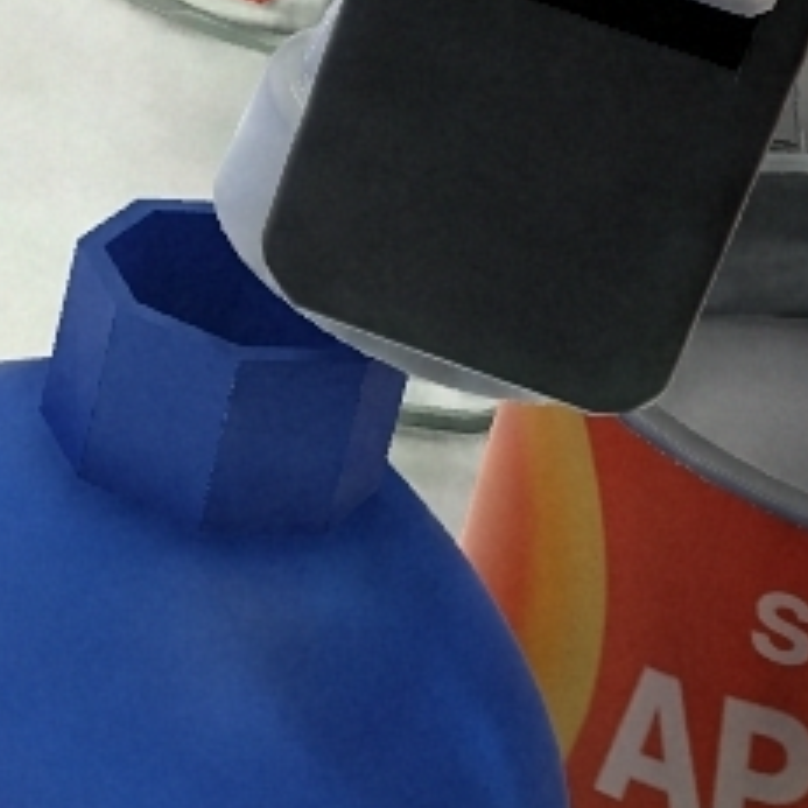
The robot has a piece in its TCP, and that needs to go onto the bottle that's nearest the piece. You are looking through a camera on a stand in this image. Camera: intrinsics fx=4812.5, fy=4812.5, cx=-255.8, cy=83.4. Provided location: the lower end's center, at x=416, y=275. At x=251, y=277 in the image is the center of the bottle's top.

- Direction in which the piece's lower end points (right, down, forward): [-0.33, 0.83, 0.45]
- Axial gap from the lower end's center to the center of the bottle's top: 3.6 mm
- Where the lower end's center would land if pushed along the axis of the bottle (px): x=401, y=331

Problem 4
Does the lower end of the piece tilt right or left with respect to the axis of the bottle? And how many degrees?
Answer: 10.0 deg left

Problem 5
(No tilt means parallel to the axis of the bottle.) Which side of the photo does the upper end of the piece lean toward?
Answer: The right.

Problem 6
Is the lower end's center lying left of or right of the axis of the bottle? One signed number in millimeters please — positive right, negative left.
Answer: +8.8

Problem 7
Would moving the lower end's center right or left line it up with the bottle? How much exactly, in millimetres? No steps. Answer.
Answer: 8.8 mm left

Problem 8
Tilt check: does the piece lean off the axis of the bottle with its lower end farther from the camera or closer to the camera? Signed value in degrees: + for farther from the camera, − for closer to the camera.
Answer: +0.5

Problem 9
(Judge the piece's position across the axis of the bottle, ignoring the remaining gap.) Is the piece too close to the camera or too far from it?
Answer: Too close

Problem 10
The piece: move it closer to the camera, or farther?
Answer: Farther
